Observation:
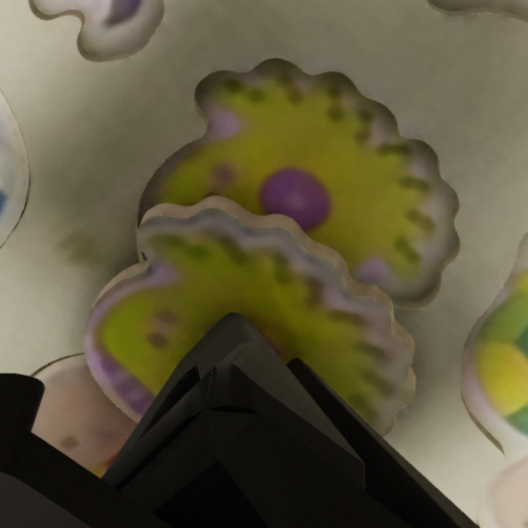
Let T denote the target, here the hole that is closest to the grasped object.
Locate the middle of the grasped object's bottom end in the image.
(246, 337)
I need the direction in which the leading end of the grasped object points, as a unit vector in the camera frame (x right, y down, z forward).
[0.21, -0.61, 0.77]
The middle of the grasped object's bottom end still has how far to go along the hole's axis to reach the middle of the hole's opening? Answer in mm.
19.2 mm
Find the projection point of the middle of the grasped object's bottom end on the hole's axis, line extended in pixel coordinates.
(295, 262)
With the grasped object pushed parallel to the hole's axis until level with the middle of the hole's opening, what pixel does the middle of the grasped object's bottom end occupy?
(250, 285)
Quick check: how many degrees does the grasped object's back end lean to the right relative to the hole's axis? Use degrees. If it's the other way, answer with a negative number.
-8.6
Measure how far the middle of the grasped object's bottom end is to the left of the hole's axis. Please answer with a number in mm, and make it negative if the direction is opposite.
7.9
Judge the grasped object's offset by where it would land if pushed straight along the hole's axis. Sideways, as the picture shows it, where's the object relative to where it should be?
Too far left
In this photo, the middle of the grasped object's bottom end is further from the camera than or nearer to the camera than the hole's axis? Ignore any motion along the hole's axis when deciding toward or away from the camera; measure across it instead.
Further
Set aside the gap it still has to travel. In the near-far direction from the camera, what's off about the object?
It's too far from the camera.
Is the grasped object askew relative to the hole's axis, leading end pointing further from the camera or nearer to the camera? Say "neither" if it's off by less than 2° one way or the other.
Nearer
